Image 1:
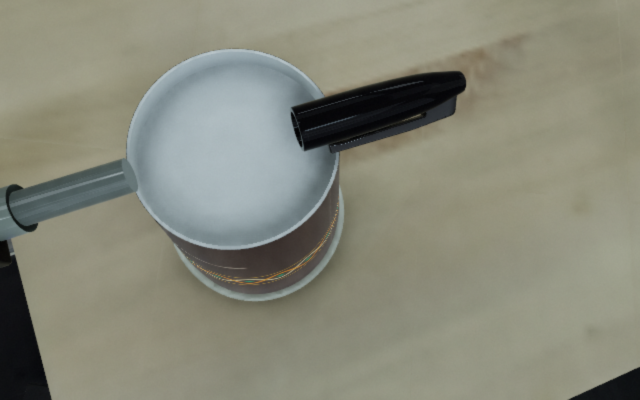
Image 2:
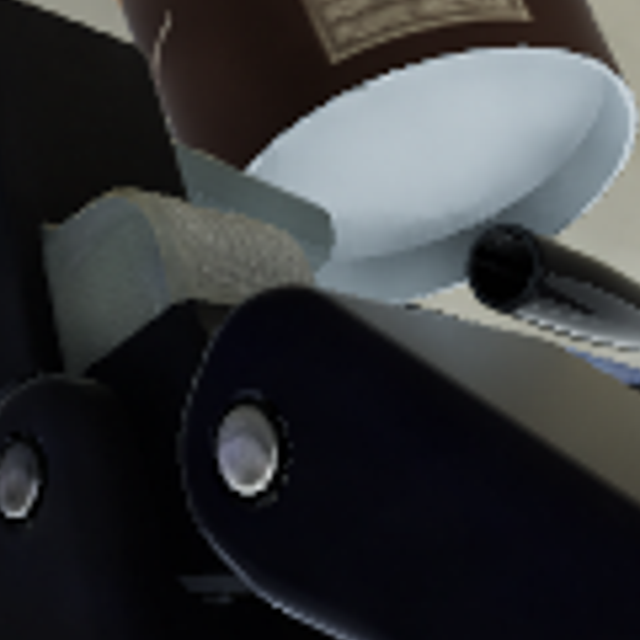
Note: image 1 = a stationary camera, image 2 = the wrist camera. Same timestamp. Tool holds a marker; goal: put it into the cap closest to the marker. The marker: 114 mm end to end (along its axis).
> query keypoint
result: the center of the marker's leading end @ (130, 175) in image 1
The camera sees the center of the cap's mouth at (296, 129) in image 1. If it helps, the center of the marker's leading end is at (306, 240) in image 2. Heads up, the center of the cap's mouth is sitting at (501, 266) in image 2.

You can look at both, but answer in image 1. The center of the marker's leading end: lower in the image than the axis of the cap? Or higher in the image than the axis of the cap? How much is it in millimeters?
higher, 1.0 mm

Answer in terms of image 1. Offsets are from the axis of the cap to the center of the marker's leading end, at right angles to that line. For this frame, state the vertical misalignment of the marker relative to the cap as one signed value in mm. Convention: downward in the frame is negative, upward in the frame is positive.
+1.0 mm

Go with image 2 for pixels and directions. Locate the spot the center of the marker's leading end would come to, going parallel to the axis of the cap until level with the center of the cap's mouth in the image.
(514, 313)

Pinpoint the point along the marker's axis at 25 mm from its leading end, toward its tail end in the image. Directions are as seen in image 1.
(30, 206)

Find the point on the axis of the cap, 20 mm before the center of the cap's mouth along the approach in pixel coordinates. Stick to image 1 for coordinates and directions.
(227, 150)

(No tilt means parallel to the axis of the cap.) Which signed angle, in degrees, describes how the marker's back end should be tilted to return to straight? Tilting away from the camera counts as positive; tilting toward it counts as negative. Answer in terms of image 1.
-2.6°

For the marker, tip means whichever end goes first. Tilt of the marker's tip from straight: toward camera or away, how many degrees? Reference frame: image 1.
Toward, 2.6°

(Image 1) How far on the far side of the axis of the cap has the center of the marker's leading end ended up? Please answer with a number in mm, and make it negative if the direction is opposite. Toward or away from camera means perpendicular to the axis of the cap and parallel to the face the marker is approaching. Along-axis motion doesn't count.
-7.0

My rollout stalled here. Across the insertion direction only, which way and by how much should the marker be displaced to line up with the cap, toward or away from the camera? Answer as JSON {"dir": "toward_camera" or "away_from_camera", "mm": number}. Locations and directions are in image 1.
{"dir": "away_from_camera", "mm": 7.0}

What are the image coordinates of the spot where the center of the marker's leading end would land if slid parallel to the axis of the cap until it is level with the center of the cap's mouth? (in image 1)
(298, 125)

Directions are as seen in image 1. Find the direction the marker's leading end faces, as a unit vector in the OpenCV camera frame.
[0.95, -0.31, 0.08]

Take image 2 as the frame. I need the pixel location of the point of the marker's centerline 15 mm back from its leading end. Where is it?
(214, 203)
